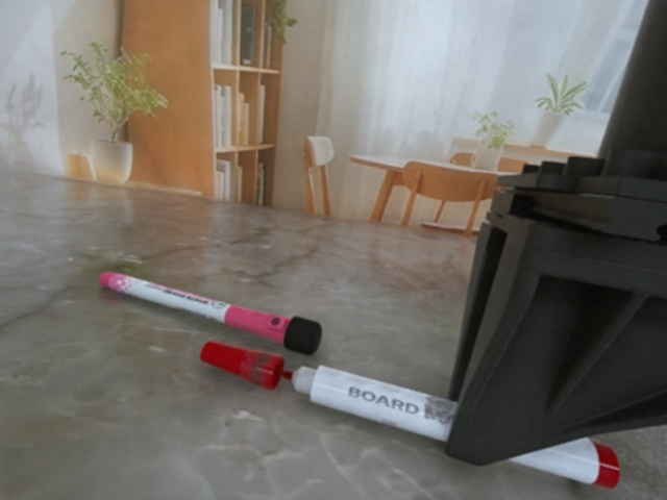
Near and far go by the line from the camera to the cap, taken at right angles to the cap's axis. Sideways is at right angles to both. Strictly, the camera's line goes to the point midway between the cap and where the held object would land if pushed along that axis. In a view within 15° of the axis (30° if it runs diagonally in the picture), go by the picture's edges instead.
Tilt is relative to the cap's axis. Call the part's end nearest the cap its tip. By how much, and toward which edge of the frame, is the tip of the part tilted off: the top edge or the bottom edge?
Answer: 2° toward the bottom edge
